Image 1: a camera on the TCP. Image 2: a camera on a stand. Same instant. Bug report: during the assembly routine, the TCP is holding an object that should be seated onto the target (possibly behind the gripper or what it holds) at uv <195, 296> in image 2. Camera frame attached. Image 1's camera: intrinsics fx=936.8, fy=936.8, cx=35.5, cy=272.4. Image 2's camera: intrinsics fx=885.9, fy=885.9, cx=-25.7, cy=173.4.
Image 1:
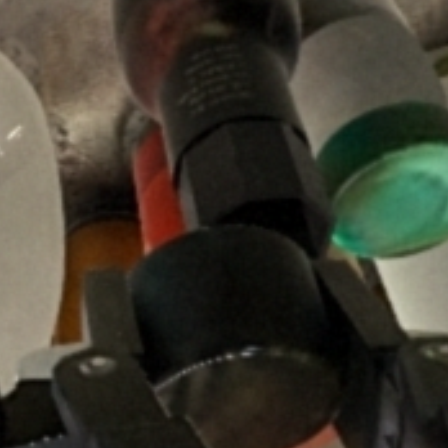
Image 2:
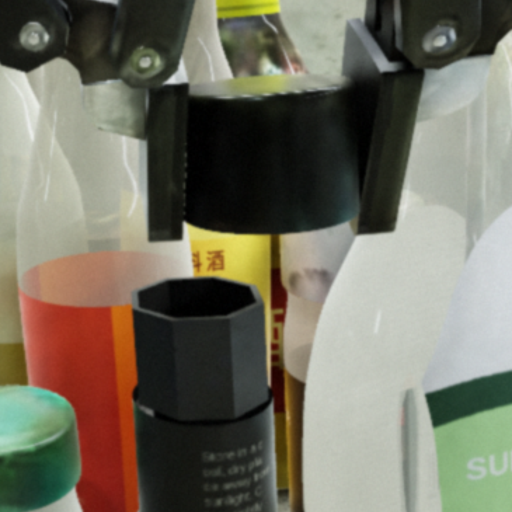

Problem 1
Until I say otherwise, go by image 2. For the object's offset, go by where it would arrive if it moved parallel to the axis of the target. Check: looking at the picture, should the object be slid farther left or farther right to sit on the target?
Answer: Farther left
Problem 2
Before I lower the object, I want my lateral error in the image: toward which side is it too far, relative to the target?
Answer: The right.
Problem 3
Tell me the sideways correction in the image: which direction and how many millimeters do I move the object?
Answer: Left, 15 mm
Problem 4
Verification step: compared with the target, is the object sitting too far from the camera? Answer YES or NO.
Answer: NO
